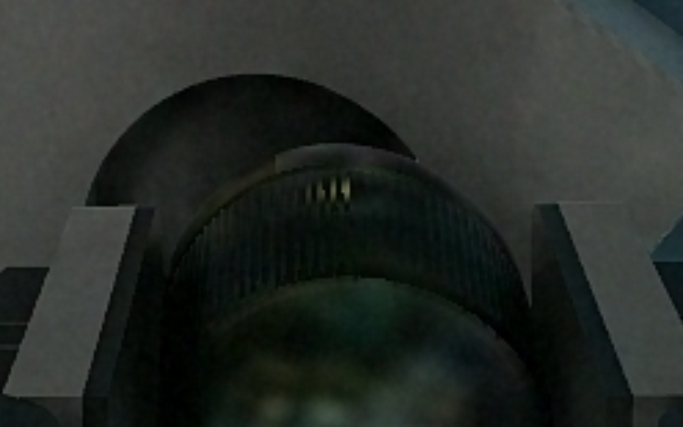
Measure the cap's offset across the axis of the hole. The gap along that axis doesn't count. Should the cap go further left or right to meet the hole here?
left
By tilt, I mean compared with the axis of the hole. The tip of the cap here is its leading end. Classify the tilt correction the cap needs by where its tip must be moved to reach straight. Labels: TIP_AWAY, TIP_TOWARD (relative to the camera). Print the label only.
TIP_AWAY
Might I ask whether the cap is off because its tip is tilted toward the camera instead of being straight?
Yes
